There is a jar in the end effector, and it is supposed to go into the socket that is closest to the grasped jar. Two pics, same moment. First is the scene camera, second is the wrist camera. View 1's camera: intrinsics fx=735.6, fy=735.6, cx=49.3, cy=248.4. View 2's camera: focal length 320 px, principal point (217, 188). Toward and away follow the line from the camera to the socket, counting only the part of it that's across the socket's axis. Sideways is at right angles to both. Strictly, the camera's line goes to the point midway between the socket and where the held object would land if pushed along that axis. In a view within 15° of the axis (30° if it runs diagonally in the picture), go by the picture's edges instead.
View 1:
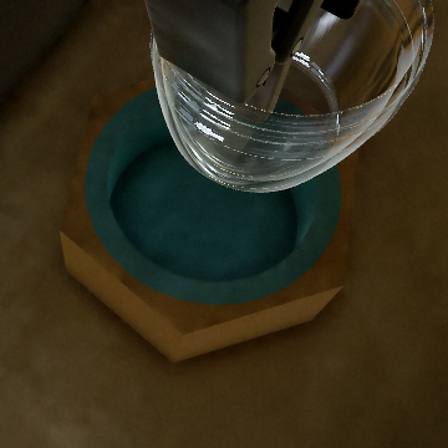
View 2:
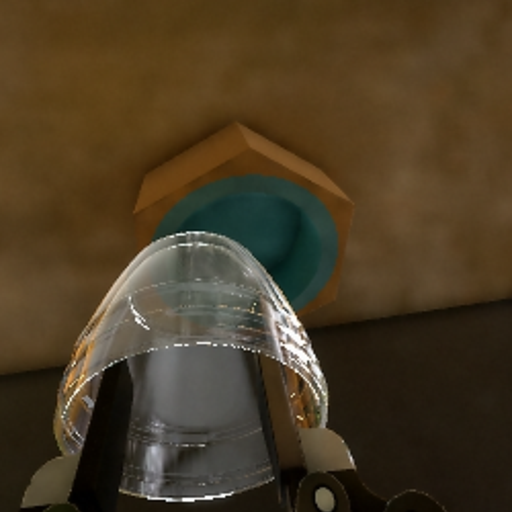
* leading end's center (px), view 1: (252, 119)
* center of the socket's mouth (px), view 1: (211, 183)
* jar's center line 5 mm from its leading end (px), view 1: (254, 112)
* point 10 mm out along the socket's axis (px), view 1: (214, 172)
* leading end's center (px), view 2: (195, 286)
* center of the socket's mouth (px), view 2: (245, 262)
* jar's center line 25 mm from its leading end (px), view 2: (195, 327)
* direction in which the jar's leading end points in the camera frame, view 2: [-0.05, -0.42, 0.90]
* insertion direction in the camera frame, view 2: [-0.08, -0.43, 0.90]
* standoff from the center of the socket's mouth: 12.2 mm
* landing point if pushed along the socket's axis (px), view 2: (195, 269)
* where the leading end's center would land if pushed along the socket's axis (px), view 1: (246, 135)
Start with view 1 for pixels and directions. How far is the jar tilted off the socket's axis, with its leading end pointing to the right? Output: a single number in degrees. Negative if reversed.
-1.1
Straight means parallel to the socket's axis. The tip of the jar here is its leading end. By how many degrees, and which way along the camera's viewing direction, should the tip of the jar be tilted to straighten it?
1.6° away from the camera
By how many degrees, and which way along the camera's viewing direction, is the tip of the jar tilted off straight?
1.6° toward the camera
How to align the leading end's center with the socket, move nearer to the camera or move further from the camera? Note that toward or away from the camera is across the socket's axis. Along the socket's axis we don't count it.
nearer
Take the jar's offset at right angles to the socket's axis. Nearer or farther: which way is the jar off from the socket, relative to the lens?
Farther
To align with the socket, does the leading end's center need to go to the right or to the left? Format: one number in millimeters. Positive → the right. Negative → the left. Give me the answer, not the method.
-7.7
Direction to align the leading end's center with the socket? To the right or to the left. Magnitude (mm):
7.7 mm left
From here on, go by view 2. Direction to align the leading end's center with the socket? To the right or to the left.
right
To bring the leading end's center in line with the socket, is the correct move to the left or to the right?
right
